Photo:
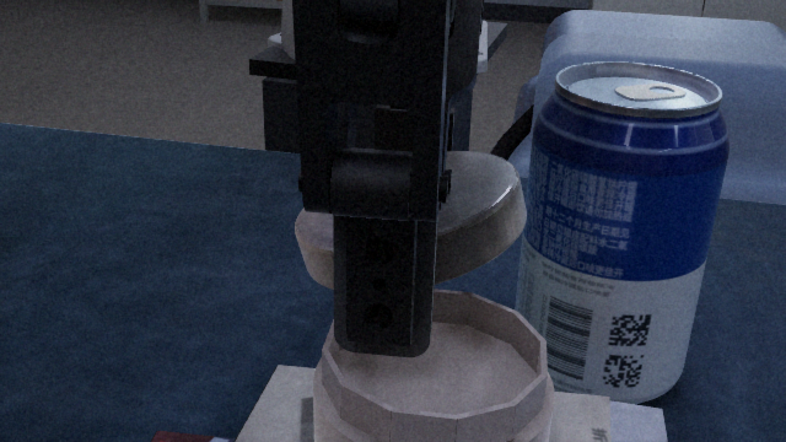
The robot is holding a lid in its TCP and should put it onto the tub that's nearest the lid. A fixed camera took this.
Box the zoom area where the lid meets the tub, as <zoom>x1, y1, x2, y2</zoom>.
<zoom>280, 42, 680, 442</zoom>
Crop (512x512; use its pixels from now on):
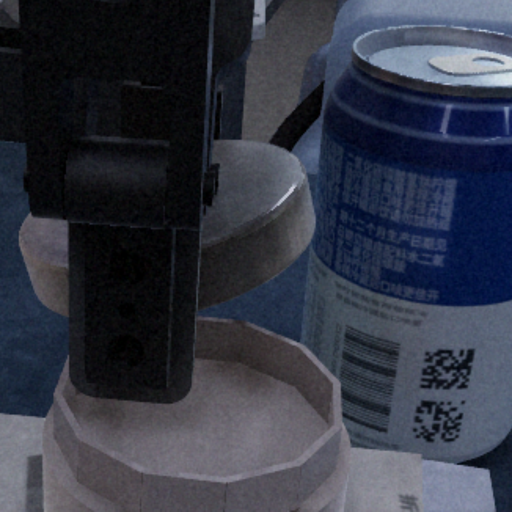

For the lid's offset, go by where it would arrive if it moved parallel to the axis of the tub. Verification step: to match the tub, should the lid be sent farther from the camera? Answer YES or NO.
NO

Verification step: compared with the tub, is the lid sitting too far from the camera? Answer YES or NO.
YES

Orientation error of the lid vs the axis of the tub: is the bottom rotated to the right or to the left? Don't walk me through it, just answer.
right

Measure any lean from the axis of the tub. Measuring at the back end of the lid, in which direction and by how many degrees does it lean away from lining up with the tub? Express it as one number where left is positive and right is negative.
+15°

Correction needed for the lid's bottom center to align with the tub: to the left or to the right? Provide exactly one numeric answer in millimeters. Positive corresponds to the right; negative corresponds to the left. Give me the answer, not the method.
6

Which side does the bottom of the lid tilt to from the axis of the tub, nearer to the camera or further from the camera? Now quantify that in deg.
nearer, 2°

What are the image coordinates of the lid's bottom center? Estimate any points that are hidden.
(173, 251)

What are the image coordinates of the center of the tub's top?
(199, 387)

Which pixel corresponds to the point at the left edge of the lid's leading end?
(36, 278)

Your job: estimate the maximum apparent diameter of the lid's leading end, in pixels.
290 px

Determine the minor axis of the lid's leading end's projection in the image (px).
119 px

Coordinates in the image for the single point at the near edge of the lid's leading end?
(166, 321)

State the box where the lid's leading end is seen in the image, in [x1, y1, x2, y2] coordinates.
[34, 189, 316, 326]

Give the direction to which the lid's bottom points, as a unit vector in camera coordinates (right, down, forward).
[0.24, 0.89, 0.39]

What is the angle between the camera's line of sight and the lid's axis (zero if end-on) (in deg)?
66°

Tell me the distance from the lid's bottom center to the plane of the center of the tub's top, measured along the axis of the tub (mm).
10 mm

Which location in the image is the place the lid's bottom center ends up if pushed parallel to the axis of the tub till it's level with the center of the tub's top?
(171, 295)
